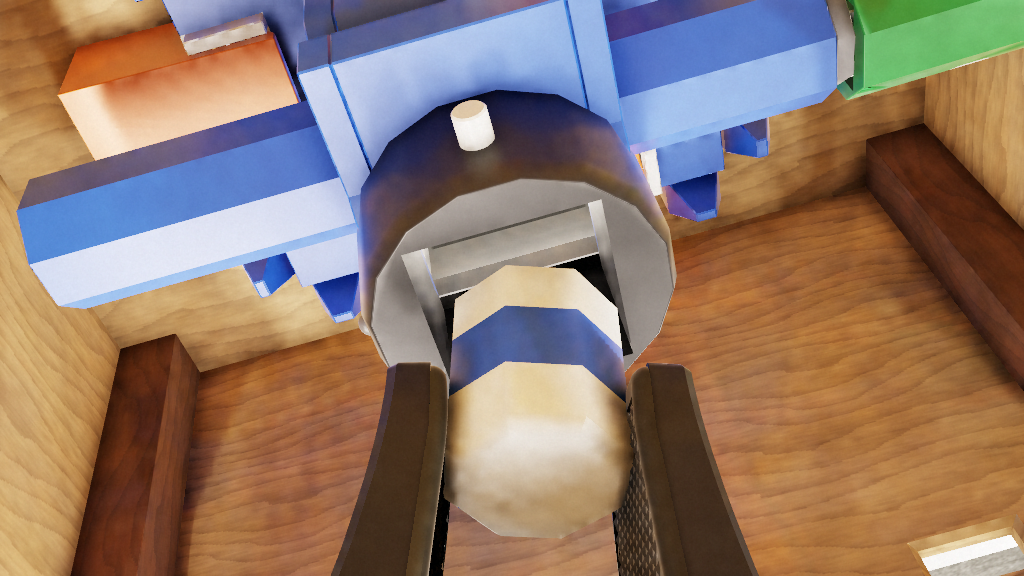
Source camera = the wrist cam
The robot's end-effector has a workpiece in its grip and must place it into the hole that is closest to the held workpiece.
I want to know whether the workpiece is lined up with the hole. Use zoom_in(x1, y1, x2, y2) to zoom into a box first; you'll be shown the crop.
zoom_in(290, 126, 740, 576)
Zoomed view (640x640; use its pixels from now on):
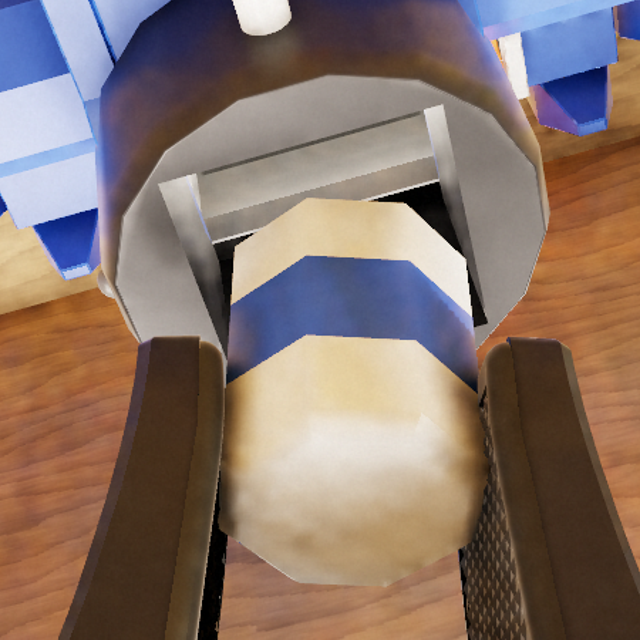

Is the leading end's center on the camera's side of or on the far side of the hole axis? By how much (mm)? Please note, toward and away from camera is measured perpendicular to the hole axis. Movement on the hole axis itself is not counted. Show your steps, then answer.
Leading end at [346, 274], hole at [333, 258]
Gap along the axis ≈ 4.6 mm
Pushed straight in, it lands at [338, 244]
Its miss has a component of 11.8 px towards the camera
Scale that way ≈ 7.44 px/mm
Offset = 11.8 / 7.44 = 1.6 mm
=> Camera's side, 1.6 mm

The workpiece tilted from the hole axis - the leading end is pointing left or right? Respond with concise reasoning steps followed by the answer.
Leading end at [346, 274]
30 mm back along its center line: [351, 518]
If it were straight, that would be at [407, 512]
The difference has a component of 55.4 px left
At about 12.18 px/mm, that's 55.4 / 12.18 = 4.5 mm
Its back end leans asin(4.5 / 30) = 9° that way, so its leading end points right
=> Right

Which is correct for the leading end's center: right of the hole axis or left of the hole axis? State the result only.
Right
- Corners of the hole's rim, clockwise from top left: [156, 183], [443, 103], [489, 323], [238, 392]
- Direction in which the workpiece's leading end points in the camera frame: [0.00, -0.64, 0.76]
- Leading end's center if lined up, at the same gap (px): [341, 288]
